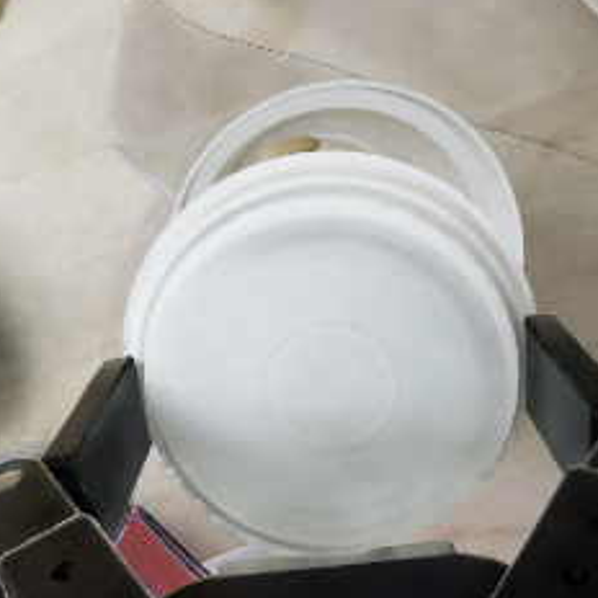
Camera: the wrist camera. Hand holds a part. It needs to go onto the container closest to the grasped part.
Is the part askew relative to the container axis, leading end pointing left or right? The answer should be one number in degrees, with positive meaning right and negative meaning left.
4

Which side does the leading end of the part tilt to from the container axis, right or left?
right

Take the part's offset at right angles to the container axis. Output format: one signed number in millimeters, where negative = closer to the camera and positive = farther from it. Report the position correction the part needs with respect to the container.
-13.9

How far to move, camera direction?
13.9 mm toward the camera.

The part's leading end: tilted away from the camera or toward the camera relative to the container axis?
away

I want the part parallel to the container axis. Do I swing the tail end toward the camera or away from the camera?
away

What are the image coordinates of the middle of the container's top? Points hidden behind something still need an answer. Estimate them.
(349, 277)

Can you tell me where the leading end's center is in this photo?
(329, 371)

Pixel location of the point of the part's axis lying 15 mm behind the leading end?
(329, 395)

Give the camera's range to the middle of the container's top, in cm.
15.4 cm

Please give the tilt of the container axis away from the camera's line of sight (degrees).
18 degrees

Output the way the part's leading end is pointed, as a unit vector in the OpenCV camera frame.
[0.00, -0.26, 0.97]

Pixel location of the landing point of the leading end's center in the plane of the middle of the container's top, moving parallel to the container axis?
(321, 341)
